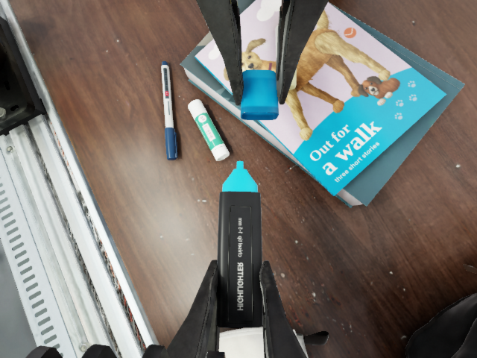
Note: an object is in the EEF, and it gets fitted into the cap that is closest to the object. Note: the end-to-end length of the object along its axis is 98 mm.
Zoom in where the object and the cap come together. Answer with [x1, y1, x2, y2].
[190, 70, 320, 200]
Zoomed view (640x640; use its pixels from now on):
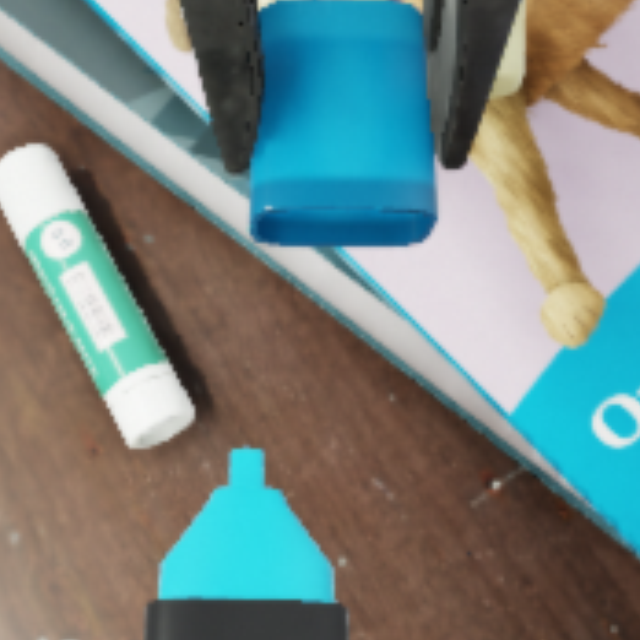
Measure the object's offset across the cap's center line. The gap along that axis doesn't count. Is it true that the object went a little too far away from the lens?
Yes
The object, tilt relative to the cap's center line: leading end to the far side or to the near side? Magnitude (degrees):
far side, 16°
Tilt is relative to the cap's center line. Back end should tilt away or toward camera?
away
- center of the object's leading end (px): [246, 447]
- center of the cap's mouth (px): [342, 228]
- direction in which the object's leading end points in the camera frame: [0.01, -0.92, 0.40]
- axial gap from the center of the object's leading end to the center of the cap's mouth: 31.4 mm
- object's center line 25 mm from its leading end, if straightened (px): [248, 622]
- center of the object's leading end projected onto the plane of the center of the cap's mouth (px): [245, 239]
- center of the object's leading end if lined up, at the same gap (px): [347, 441]
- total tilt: 16°
